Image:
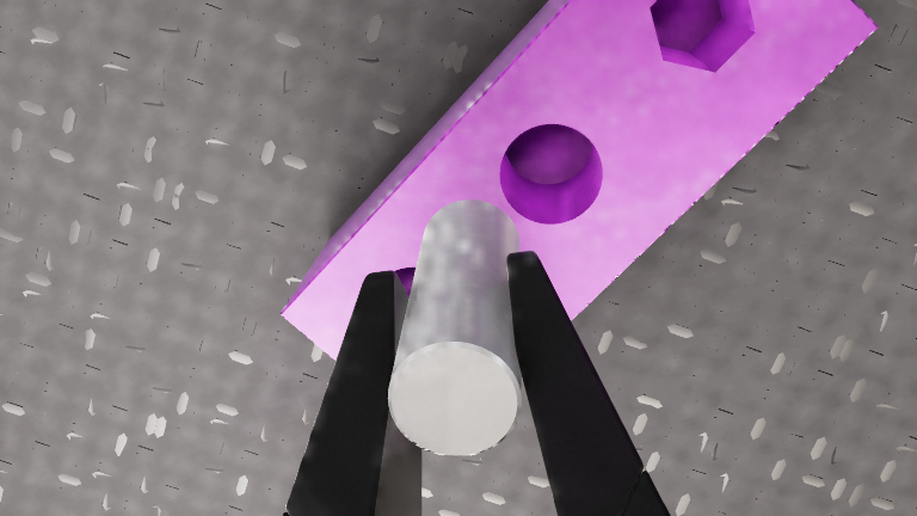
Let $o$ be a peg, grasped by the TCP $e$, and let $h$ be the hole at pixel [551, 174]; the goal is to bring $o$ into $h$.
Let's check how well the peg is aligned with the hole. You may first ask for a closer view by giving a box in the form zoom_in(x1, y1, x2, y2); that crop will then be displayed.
zoom_in(250, 40, 630, 420)
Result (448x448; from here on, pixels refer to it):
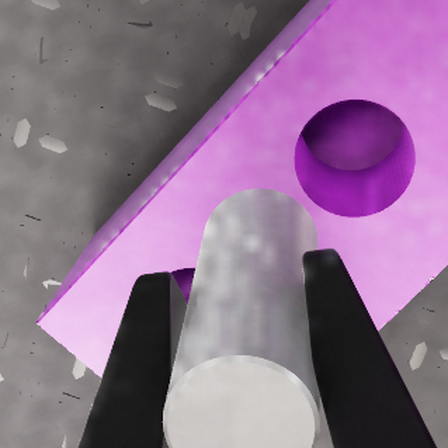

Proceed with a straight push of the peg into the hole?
Not yet. Tilt the peg's rear end 6 degrees toward the top of the picture, pivoting on its leading end. Shift the peg 13.0 mm to the right and 9.4 mm toward the top of the picture. Then guide it straight in.

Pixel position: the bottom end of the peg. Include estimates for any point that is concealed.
x=260, y=241

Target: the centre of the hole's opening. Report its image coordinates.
x=354, y=159

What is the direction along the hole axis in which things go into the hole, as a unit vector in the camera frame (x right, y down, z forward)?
[0.07, -0.31, 0.95]

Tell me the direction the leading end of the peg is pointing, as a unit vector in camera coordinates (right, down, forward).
[0.05, -0.40, 0.92]

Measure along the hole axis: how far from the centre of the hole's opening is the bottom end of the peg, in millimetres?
Can't tell exactly when looking along the axis: roughly 0 to 14 mm. A look from the side would help.

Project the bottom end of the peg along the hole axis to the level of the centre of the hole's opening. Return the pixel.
x=264, y=219

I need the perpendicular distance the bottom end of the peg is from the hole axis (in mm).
16.1
